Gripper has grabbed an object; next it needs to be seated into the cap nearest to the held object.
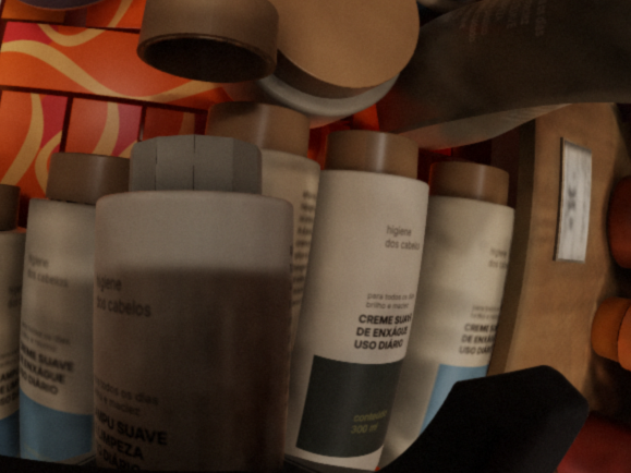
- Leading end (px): (195, 151)
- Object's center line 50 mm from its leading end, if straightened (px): (175, 315)
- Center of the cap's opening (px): (205, 62)
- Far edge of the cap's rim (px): (203, 81)
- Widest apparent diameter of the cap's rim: 125 px
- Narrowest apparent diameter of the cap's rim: 41 px
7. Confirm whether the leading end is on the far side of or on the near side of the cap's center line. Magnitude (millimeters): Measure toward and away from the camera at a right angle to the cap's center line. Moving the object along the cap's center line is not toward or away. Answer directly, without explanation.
Near side, 6 mm
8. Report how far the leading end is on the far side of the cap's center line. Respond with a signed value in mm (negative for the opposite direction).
-6
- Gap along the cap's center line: 30 mm
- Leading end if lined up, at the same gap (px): (194, 154)
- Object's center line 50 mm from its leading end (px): (192, 319)
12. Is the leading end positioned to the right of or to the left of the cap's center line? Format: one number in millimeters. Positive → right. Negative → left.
0
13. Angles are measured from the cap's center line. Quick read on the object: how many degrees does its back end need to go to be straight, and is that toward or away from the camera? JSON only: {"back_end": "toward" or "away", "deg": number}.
{"back_end": "away", "deg": 5}
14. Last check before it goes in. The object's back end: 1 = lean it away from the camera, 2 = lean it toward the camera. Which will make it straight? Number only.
1
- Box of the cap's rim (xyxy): [144, 37, 268, 82]
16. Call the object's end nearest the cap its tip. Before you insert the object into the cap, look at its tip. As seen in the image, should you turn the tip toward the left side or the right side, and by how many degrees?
The right side, 6 degrees
